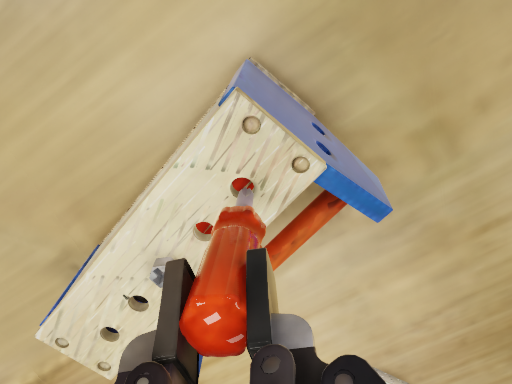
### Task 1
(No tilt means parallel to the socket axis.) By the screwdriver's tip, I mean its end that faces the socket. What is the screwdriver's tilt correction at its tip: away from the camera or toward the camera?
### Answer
The tip needs 7° toward the camera.
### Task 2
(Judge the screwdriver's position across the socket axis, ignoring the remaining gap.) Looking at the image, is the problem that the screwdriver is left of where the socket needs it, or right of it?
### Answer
It's right of it.
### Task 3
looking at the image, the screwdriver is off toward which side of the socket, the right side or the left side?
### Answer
the right side
